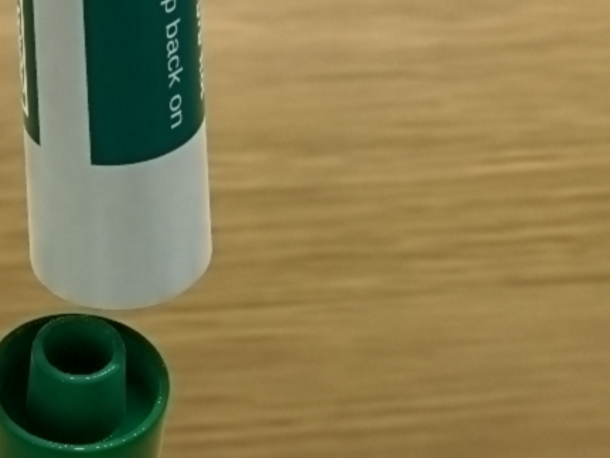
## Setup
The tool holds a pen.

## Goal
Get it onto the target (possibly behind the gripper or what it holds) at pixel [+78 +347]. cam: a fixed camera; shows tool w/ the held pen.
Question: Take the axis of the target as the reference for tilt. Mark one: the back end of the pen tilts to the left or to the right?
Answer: left
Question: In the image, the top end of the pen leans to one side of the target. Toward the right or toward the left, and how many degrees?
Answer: Toward the left, 5°
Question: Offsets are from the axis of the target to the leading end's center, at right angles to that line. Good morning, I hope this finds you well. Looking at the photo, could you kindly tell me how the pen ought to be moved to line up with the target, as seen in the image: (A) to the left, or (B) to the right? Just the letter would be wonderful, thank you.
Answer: A
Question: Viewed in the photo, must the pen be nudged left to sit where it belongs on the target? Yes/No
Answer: Yes
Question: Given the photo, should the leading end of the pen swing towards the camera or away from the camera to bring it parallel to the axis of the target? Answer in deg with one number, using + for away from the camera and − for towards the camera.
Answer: 11
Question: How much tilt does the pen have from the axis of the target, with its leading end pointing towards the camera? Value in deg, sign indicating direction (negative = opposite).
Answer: 11
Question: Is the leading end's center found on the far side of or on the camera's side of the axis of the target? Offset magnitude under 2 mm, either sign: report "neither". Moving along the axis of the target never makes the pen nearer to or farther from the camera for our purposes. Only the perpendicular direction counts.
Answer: far side
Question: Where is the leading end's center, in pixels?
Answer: (121, 257)
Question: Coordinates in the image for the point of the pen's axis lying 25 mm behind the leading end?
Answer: (110, 52)
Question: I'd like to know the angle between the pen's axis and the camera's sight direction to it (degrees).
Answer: 53°
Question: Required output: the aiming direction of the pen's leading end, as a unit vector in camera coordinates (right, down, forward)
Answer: [0.02, 0.83, 0.56]
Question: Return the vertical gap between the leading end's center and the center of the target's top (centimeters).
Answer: 0.43 cm
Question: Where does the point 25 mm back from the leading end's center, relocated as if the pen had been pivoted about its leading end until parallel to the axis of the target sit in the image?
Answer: (131, 83)
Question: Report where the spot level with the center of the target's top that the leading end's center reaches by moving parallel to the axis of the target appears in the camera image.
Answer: (119, 286)
